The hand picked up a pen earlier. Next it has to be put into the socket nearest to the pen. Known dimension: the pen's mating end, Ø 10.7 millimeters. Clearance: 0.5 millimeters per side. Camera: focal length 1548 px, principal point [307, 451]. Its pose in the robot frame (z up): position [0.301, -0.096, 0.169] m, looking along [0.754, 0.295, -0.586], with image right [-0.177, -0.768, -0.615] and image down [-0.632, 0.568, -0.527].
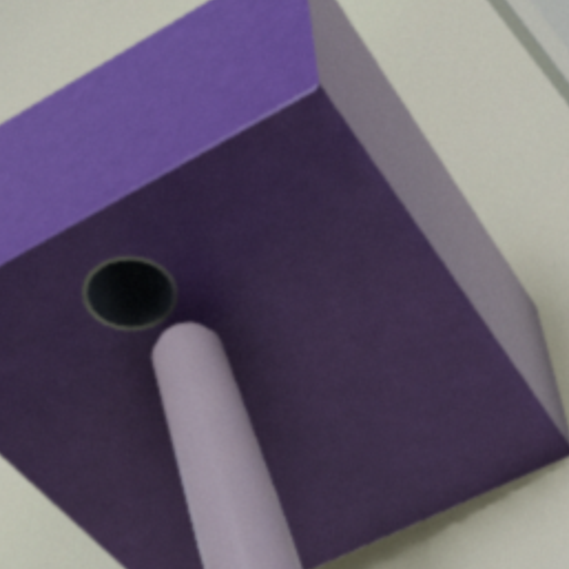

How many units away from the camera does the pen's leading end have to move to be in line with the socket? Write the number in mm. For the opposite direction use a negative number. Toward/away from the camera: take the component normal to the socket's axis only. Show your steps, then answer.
Leading end at [183, 341], socket at [130, 294]
Gap along the axis ≈ 3.1 mm
Pushed straight in, it lands at [183, 327]
Its miss has a component of 32.3 px further from the camera
Scale that way ≈ 5.49 px/mm
Offset = 32.3 / 5.49 = 5.9 mm
So: -5.9
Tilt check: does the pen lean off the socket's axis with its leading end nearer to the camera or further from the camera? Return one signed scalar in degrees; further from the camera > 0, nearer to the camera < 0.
-5
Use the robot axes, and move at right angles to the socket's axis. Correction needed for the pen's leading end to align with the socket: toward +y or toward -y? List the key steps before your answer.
Move to the right ≈ -7.5 mm, along [-0.11, -0.73, -0.67]
Move further from the camera ≈ -5.9 mm, along [0.10, 0.66, -0.74]
y: -7.5 × -0.73 + -5.9 × 0.66 = 1.6 mm
So: +y
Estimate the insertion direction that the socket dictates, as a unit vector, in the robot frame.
[0.99, -0.14, 0.00]
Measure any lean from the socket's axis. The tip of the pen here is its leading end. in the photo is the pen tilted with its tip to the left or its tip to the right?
left
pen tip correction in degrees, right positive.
12
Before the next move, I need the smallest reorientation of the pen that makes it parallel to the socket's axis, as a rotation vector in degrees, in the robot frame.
[2, 12, -5]
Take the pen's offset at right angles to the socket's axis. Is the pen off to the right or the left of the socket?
It's off to the right.
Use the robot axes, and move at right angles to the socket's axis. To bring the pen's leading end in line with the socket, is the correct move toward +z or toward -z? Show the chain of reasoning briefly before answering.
Move to the right ≈ -7.5 mm, along [-0.11, -0.73, -0.67]
Move further from the camera ≈ -5.9 mm, along [0.10, 0.66, -0.74]
z: -7.5 × -0.67 + -5.9 × -0.74 = 9.4 mm
So: +z
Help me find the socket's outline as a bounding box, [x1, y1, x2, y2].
[86, 260, 173, 326]
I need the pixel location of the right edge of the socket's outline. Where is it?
[173, 294]
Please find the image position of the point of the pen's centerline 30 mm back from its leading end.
[233, 506]
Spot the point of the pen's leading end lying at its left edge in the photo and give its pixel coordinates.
[150, 346]
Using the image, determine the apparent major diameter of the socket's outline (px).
86 px
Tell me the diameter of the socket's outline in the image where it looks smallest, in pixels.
66 px
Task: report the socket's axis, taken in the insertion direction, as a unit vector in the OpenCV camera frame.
[-0.07, -0.71, 0.70]
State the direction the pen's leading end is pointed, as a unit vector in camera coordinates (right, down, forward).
[-0.26, -0.75, 0.60]
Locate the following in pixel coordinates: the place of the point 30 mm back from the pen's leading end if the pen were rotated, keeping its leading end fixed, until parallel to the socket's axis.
[186, 496]
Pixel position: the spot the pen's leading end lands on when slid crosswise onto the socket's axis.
[129, 308]
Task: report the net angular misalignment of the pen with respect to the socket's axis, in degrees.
13°
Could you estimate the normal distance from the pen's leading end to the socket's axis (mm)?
9.5 mm
